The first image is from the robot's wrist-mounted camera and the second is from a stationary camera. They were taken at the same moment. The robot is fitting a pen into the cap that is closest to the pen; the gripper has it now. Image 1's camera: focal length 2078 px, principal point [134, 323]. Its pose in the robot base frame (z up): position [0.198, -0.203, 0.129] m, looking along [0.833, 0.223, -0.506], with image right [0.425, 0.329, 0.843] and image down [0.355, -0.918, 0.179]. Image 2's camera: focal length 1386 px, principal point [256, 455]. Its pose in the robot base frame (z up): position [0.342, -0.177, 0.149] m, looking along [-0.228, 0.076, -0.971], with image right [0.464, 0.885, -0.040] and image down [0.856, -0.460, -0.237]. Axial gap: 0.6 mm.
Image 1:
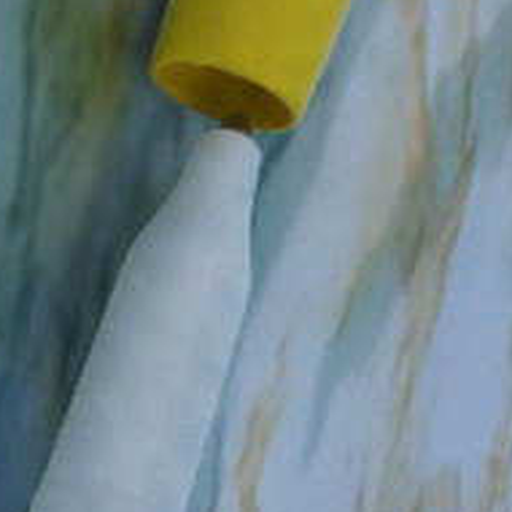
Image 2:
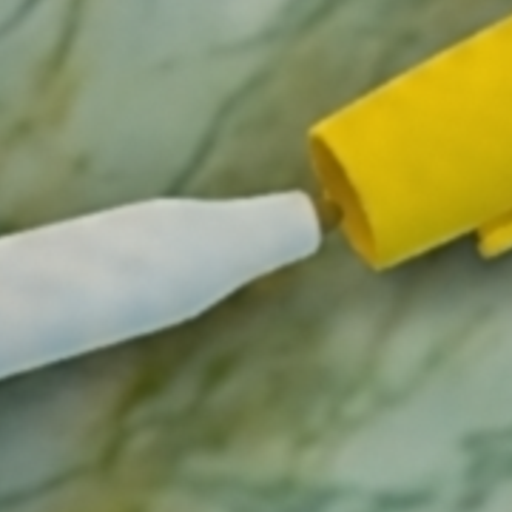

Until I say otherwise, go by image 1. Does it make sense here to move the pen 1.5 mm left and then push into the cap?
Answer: No. Tilt the pen's rear end 11.4° away from the camera, pivoting on its leading end. Then make that move, and guide it straight in.
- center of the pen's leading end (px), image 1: [241, 114]
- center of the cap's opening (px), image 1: [223, 96]
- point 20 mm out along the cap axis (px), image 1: [120, 378]
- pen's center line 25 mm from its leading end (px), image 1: [128, 453]
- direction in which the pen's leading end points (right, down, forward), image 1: [0.30, -0.86, 0.41]
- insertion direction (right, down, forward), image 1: [0.34, -0.92, 0.22]
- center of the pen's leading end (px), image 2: [343, 211]
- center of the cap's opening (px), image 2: [343, 200]
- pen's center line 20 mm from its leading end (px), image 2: [54, 292]
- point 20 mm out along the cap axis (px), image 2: [80, 335]
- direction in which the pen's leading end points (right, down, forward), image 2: [0.95, -0.29, 0.15]
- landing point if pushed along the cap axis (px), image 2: [351, 206]
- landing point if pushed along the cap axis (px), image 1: [244, 106]
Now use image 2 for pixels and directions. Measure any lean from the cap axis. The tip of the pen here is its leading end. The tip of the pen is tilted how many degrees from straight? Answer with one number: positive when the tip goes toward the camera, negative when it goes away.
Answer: -3.3°
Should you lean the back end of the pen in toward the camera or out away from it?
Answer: away
